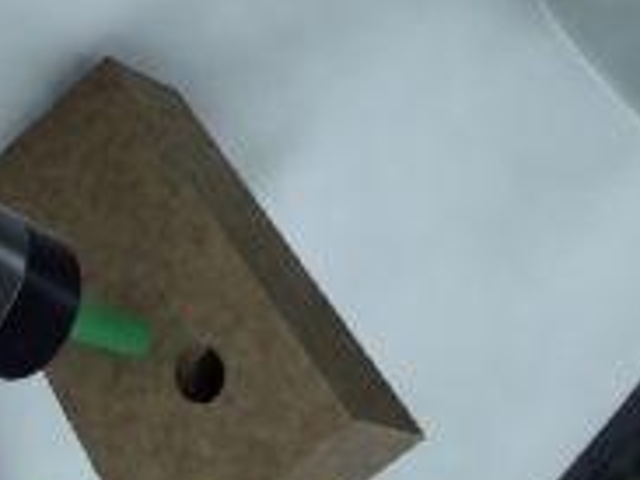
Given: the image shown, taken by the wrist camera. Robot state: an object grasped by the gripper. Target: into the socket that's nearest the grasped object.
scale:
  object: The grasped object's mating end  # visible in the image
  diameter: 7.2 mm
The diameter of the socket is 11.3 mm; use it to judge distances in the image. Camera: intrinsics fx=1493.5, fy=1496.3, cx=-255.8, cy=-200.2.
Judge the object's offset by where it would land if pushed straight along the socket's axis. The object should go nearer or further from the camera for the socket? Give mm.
Nearer, 9.1 mm.

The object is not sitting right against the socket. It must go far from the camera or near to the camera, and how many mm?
Near to the camera, by 9.1 mm.

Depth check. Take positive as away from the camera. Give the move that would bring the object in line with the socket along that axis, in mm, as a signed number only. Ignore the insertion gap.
-9.1

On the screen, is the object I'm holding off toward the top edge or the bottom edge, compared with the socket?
top

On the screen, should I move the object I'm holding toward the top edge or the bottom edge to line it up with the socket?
bottom

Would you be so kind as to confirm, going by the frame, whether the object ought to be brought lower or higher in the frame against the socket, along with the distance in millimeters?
Lower, 3.6 mm
